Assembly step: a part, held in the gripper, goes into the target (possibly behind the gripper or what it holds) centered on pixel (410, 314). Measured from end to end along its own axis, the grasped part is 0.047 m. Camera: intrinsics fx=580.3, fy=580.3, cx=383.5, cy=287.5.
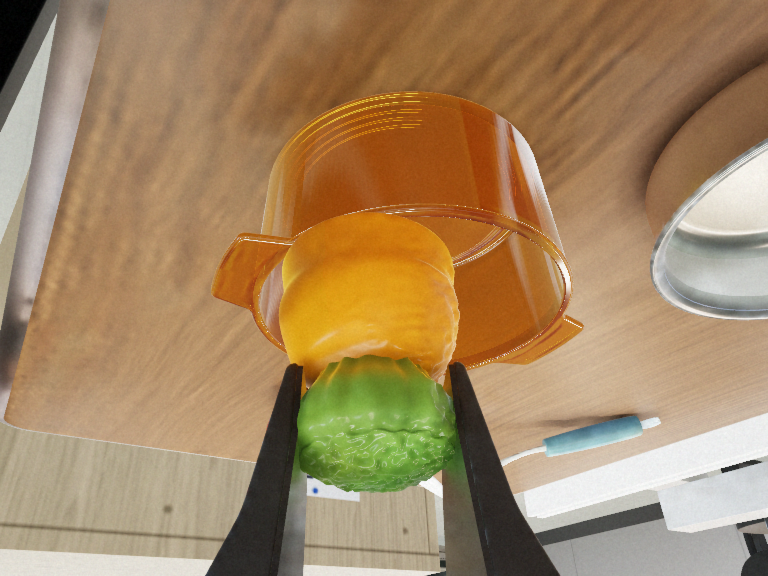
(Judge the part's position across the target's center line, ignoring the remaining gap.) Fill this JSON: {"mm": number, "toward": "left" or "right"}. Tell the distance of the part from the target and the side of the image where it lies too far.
{"mm": 9.6, "toward": "left"}

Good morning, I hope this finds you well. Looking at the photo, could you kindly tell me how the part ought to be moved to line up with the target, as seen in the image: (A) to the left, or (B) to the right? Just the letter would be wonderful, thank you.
B

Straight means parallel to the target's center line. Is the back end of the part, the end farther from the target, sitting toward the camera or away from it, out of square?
Toward the camera

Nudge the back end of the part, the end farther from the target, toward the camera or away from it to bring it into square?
Away from it

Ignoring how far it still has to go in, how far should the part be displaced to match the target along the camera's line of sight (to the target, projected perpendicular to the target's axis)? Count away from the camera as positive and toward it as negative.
+26.8 mm

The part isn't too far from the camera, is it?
No, it isn't.

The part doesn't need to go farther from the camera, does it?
Yes, it does.
